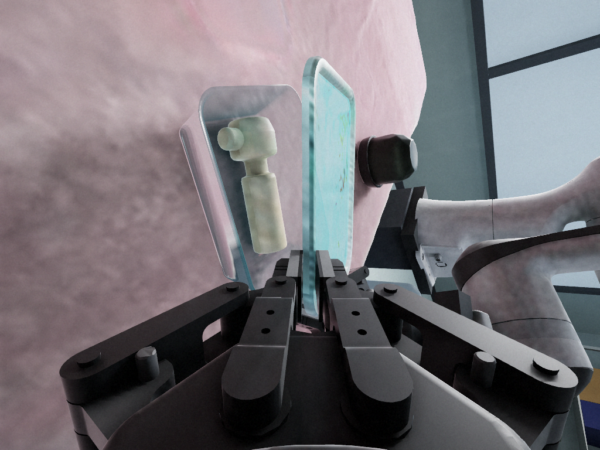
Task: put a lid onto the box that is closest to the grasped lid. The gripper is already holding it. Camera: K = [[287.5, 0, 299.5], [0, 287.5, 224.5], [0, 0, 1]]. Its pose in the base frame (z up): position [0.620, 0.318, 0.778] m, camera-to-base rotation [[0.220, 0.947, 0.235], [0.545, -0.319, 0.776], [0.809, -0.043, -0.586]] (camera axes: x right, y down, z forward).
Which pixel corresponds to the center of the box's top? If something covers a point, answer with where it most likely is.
[279, 186]

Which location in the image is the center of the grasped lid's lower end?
[330, 190]

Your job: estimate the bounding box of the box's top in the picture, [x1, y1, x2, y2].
[199, 84, 328, 301]

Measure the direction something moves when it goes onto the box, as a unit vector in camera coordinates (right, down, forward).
[-0.81, 0.04, 0.59]

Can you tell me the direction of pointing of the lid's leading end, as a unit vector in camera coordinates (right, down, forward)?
[-0.93, -0.05, 0.35]

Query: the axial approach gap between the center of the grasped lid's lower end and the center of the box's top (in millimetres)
39.5 mm

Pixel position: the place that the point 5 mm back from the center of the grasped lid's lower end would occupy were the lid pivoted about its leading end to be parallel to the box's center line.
[337, 189]

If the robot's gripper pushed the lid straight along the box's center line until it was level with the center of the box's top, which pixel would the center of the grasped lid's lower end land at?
[287, 196]

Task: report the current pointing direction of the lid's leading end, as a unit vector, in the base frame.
[-0.17, -0.22, -0.96]

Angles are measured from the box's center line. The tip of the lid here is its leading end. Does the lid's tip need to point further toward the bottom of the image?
Yes

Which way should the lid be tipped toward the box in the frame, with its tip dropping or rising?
dropping

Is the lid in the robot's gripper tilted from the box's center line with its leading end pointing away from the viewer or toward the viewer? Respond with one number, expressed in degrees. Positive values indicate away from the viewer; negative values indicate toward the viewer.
-14

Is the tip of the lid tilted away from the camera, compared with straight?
No

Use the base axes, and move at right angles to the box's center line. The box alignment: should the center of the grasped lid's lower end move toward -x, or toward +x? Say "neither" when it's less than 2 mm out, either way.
-x

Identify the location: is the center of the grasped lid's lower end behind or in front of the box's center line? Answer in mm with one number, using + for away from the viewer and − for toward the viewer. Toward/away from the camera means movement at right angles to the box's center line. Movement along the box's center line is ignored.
7.1

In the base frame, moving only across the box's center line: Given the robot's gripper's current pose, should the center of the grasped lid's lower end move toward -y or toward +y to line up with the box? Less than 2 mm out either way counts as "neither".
-y

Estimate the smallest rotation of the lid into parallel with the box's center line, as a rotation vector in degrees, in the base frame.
[13, -10, 0]

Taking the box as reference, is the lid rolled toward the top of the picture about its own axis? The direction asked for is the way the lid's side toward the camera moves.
yes

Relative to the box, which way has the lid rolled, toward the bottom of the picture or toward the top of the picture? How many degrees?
up, 8°
